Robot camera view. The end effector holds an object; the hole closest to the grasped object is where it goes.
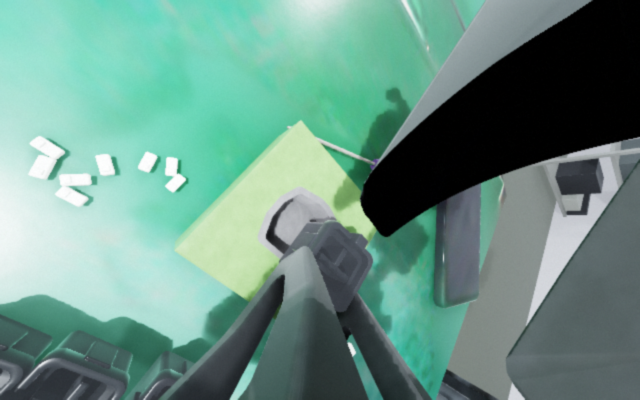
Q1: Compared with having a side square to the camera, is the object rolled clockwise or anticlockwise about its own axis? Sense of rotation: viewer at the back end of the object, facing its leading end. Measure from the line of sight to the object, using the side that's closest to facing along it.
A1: Clockwise
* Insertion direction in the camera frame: [-0.52, 0.04, 0.85]
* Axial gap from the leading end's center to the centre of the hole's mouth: 2 mm
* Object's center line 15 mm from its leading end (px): [328, 263]

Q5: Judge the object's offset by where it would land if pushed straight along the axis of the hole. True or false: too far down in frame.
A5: True

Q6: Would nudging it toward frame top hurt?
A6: No
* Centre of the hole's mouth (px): [303, 232]
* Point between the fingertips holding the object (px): [321, 276]

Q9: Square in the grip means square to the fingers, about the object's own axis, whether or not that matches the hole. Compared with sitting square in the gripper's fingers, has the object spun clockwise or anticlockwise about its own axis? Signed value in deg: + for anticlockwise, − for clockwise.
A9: +1
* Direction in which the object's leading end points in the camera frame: [-0.52, 0.05, 0.85]
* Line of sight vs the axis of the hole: 28 deg
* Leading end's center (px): [311, 257]
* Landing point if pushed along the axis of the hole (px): [309, 256]

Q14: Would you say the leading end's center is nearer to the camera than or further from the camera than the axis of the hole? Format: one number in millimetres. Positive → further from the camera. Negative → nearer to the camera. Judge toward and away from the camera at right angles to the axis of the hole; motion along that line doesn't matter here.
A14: +7
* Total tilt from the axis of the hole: 0 deg
